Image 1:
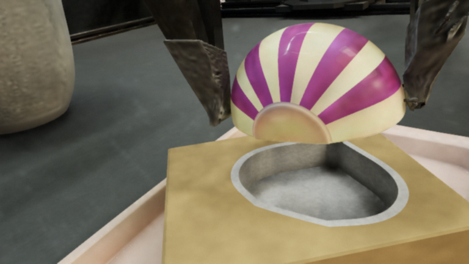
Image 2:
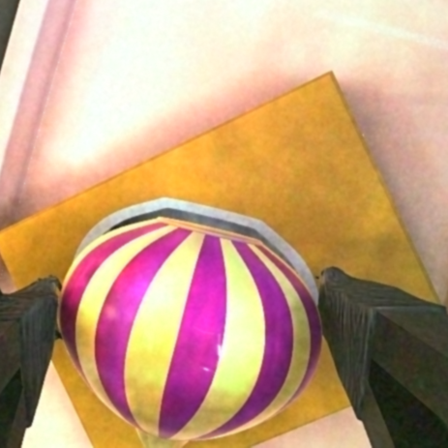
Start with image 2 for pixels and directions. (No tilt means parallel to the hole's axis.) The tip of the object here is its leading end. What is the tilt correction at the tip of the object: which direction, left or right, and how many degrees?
Right, 7°
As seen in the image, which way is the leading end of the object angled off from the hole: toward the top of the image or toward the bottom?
bottom
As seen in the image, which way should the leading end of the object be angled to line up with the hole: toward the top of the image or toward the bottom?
top
